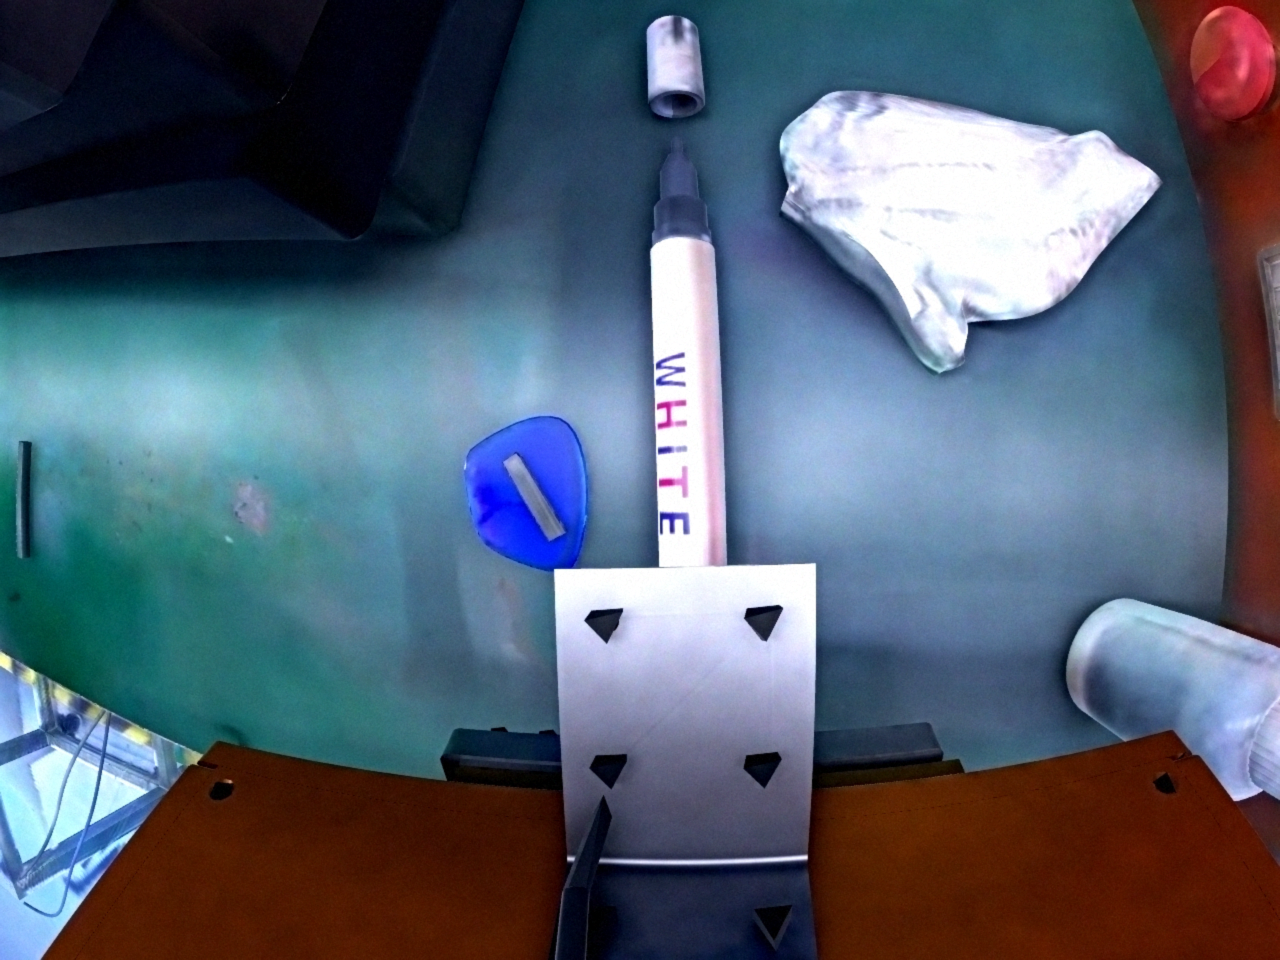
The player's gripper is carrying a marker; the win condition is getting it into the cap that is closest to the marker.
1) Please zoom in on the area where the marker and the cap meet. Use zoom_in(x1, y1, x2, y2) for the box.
zoom_in(580, 30, 800, 250)
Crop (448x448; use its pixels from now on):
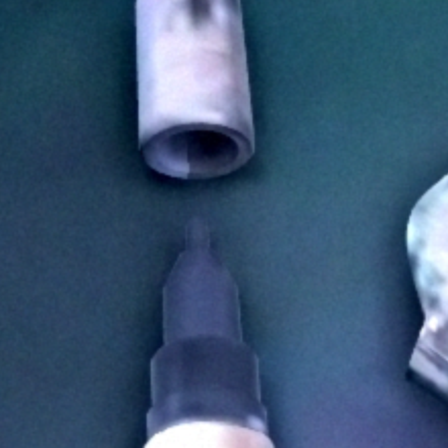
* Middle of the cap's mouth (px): (197, 151)
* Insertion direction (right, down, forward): [-0.03, -1.00, -0.02]
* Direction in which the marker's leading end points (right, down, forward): [-0.03, -1.00, 0.03]
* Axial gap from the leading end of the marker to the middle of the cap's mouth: 9.5 mm
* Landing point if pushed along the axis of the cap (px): (193, 159)
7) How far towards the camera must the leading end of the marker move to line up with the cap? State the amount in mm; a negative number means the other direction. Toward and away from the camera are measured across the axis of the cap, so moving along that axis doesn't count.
1.9
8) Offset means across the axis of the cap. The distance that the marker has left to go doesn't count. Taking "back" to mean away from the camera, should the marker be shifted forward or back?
forward
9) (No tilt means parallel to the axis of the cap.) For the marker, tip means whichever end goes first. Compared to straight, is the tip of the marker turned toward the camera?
No
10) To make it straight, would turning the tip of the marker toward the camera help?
Yes
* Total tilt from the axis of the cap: 3 degrees
